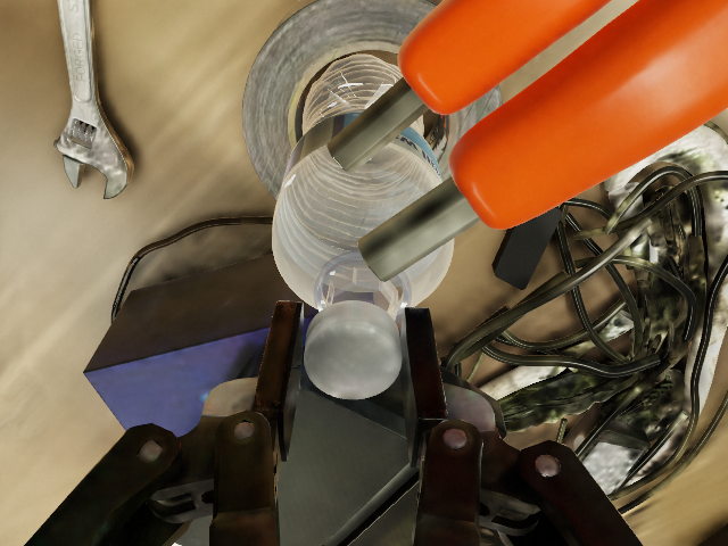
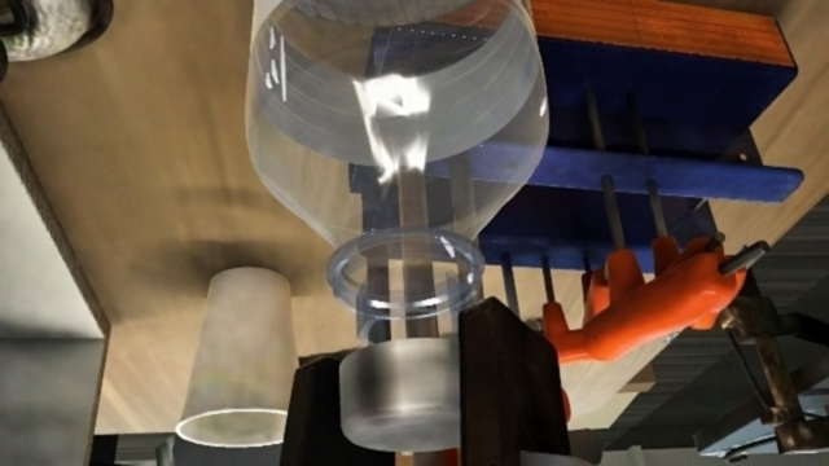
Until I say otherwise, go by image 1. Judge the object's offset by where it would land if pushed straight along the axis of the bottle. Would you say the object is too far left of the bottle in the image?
Yes
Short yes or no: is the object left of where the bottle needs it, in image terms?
Yes
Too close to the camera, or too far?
Too far.
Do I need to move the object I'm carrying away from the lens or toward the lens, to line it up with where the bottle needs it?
I need to move it toward the lens.
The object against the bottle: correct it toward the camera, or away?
toward the camera
